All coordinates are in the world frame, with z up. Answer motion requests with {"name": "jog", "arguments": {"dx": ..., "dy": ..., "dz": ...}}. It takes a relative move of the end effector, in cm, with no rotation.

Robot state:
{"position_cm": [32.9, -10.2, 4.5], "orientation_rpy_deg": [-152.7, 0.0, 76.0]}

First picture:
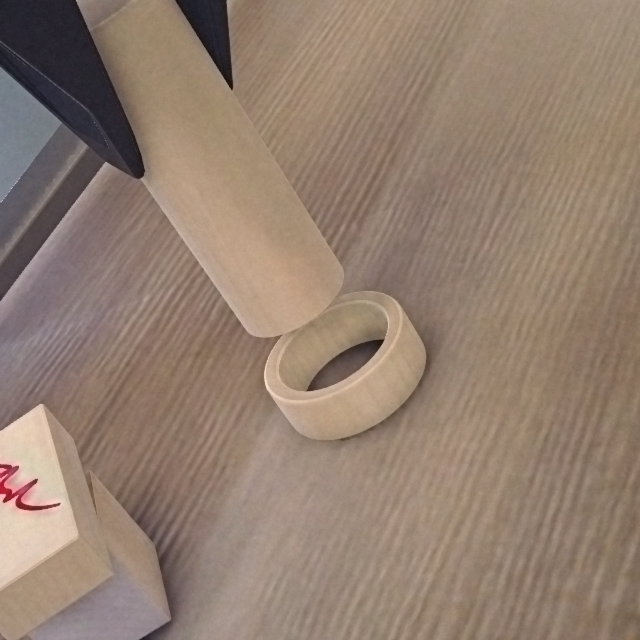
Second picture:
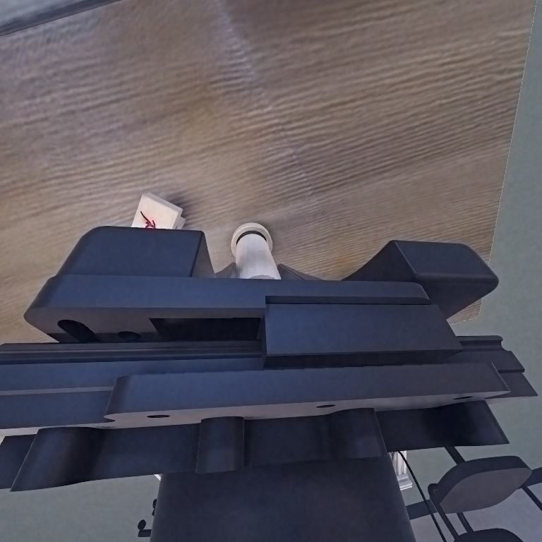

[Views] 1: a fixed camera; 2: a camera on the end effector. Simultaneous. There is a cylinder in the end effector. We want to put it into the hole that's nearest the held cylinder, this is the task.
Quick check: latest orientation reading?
[-152.7, 0.0, 76.0]

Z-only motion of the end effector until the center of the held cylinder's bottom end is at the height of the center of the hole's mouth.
{"name": "jog", "arguments": {"dx": 0.0, "dy": 0.0, "dz": -1.7}}
